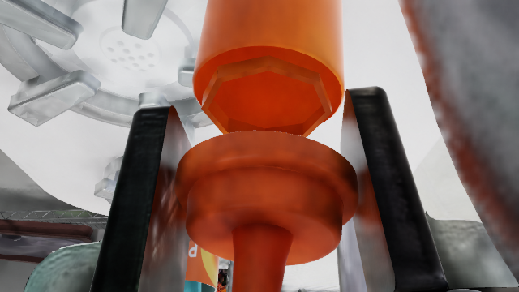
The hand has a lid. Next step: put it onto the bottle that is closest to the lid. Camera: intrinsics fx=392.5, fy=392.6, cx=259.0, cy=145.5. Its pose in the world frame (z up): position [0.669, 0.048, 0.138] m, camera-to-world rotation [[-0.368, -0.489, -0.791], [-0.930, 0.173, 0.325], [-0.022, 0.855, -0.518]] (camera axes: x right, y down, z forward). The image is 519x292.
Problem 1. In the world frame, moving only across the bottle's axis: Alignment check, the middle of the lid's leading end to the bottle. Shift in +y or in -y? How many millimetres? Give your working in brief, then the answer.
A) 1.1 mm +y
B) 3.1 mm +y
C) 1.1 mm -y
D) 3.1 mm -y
Move right ≈ -0.3 mm, along [-0.36, -0.93, 0.00]
Move away from the camera ≈ 2.2 mm, along [-0.93, 0.36, 0.00]
y: -0.3 × -0.93 + 2.2 × 0.36 = 1.1 mm
Answer: A
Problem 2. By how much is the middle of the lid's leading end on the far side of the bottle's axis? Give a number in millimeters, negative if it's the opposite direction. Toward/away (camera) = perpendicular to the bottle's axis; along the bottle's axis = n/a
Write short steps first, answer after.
Leading end at x=266, y=183, bottle at x=265, y=111
Gap along the axis ≈ 19.1 mm
Pushed straight on, it lands at x=267, y=105
Its miss has a component of 5.9 px toward the camera
Scale that way ≈ 2.67 px/mm
Offset = 5.9 / 2.67 = 2.2 mm
Answer: -2.2
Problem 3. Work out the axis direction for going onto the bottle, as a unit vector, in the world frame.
[0.00, 0.00, -1.00]
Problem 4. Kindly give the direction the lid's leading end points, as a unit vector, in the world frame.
[-0.10, 0.02, -0.99]
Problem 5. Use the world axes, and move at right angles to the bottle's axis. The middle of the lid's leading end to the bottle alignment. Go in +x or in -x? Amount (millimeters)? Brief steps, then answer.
Move right ≈ -0.3 mm, along [-0.36, -0.93, 0.00]
Move away from the camera ≈ 2.2 mm, along [-0.93, 0.36, 0.00]
x: -0.3 × -0.36 + 2.2 × -0.93 = -1.9 mm
Answer: -x, 1.9 mm
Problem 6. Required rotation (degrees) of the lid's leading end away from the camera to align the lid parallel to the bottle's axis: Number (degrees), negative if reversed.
-6
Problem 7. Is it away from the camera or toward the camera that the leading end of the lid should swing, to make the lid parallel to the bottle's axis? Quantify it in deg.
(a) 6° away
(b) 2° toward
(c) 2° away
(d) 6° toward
d
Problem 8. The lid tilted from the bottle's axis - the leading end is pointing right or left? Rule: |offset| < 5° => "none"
none
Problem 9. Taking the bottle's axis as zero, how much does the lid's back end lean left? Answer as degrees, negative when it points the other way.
+1
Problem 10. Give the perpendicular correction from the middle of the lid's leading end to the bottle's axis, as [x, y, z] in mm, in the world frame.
[-1.9, 1.1, 0.0]
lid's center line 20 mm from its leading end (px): x=262, y=285
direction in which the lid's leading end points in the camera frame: [0.04, -0.80, 0.60]
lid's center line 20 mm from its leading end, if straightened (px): x=264, y=288
